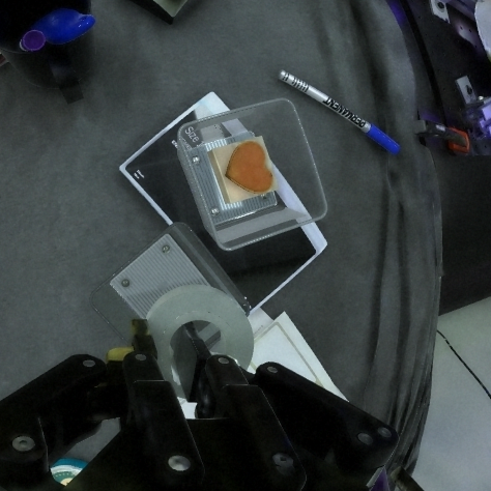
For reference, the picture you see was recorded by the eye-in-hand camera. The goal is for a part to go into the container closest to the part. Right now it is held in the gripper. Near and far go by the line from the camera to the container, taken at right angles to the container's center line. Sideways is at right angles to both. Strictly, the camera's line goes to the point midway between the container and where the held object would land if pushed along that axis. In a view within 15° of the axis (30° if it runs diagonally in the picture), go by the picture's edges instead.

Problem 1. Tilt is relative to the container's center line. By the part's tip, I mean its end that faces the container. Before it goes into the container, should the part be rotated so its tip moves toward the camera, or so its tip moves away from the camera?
It should be rotated so its tip moves toward the camera.
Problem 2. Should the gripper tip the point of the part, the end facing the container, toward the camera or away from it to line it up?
Toward the camera
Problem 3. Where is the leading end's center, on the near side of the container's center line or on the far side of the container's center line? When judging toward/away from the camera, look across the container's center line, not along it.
Near side
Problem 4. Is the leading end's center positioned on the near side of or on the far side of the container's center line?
Near side
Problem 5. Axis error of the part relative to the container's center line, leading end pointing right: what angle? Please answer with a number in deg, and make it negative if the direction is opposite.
4.1
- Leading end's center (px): [194, 336]
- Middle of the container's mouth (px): [172, 305]
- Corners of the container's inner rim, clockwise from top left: [87, 299], [180, 220], [251, 311], [163, 381]
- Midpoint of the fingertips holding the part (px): [160, 339]
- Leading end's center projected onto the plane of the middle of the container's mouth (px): [169, 290]
